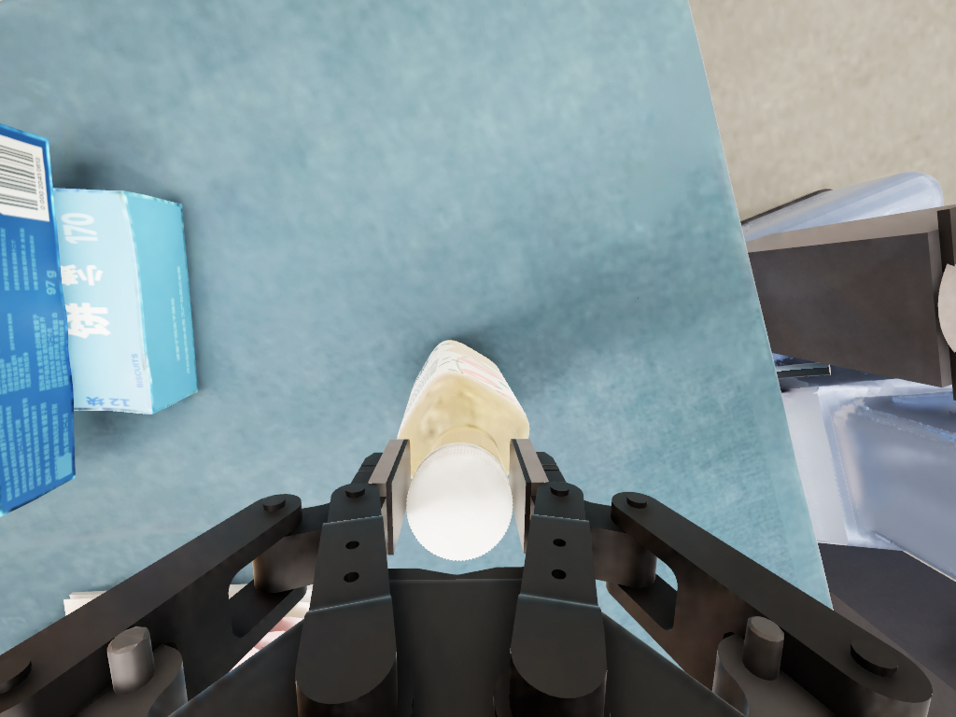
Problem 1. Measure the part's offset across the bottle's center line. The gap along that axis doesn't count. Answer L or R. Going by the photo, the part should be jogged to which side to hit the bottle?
R
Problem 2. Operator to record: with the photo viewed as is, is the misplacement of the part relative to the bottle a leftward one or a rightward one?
Leftward
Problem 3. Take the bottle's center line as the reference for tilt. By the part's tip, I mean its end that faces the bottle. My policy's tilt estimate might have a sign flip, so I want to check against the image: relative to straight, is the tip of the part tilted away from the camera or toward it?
The tip is tilted away from the camera.
